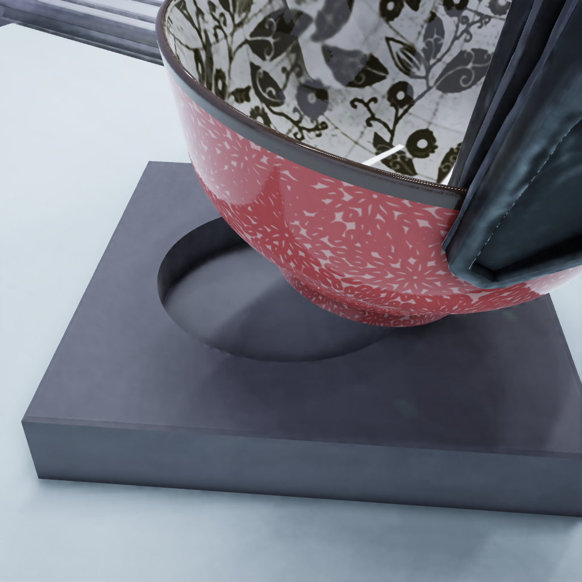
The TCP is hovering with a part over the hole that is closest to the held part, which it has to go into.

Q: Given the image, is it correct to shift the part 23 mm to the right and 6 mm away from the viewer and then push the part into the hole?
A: No. That move goes the wrong way. Swing the part's back end 8 degrees to the left, pivoting on its lower end. Move the part 23 mm to the left and 6 mm away from the viewer. Then slide it straight in.
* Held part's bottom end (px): (370, 261)
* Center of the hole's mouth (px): (287, 273)
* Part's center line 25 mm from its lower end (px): (392, 181)
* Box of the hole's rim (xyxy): [157, 207, 415, 361]
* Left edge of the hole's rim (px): (160, 265)
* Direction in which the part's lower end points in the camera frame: [-0.15, 0.76, 0.63]
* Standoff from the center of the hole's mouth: 11 mm
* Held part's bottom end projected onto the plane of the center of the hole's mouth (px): (366, 292)
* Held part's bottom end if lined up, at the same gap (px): (287, 242)
